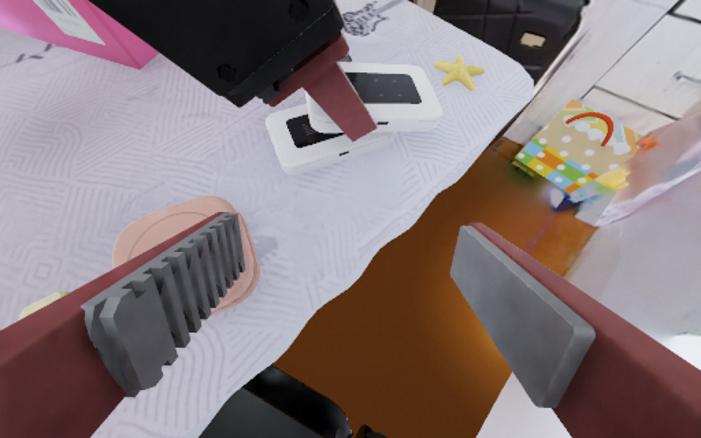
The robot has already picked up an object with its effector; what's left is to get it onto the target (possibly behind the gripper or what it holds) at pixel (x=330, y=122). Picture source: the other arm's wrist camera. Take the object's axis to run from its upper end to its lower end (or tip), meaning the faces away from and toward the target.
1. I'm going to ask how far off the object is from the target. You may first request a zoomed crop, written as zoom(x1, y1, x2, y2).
zoom(130, 0, 510, 380)
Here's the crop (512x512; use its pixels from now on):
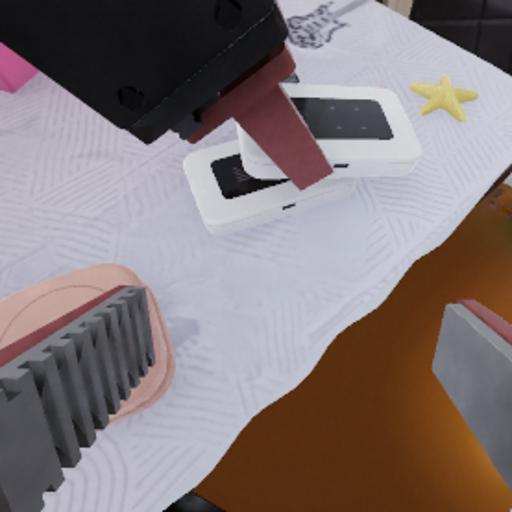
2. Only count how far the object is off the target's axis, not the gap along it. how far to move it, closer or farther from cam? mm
closer, 6.1 mm
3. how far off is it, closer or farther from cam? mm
farther, 6.1 mm
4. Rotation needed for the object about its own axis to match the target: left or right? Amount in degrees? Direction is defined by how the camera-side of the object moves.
right, 12°
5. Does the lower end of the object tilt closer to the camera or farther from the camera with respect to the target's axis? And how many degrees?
closer, 1°
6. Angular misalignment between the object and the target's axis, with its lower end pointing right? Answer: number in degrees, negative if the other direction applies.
-9
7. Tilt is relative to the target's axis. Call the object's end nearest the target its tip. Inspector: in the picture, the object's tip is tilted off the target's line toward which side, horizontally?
Left
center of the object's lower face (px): (323, 140)
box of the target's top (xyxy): [179, 114, 363, 226]
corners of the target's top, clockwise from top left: (179, 154), (322, 114), (363, 175), (205, 226)
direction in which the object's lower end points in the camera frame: [-0.16, 0.42, 0.90]
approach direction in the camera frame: [-0.01, 0.41, 0.91]
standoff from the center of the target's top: 12.4 mm
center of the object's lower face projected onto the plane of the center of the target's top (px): (321, 158)
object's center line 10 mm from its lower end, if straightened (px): (325, 124)
